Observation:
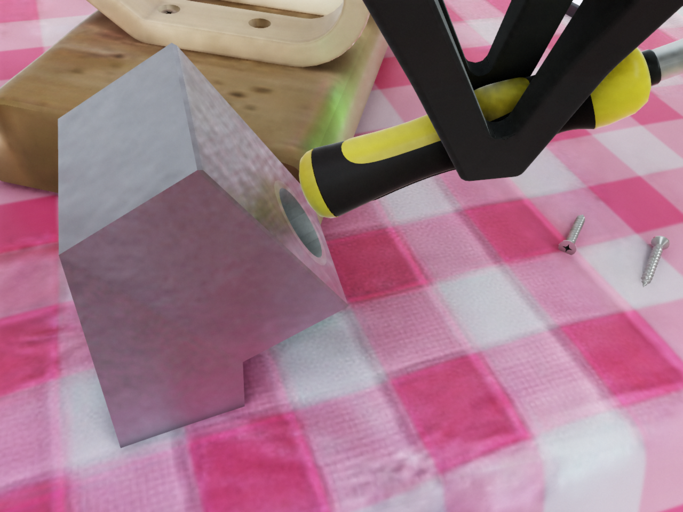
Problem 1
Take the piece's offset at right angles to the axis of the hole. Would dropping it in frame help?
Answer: Yes

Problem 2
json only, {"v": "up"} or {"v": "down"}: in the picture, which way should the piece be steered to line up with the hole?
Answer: {"v": "down"}

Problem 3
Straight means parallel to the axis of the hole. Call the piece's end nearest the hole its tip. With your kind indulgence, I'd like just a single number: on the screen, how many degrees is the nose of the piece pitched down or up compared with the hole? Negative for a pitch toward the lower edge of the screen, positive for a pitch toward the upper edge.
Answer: +10°

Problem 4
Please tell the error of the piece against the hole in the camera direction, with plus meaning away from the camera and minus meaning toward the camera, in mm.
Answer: +6.6 mm

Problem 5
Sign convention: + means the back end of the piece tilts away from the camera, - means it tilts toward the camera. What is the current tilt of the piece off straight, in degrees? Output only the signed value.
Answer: -5
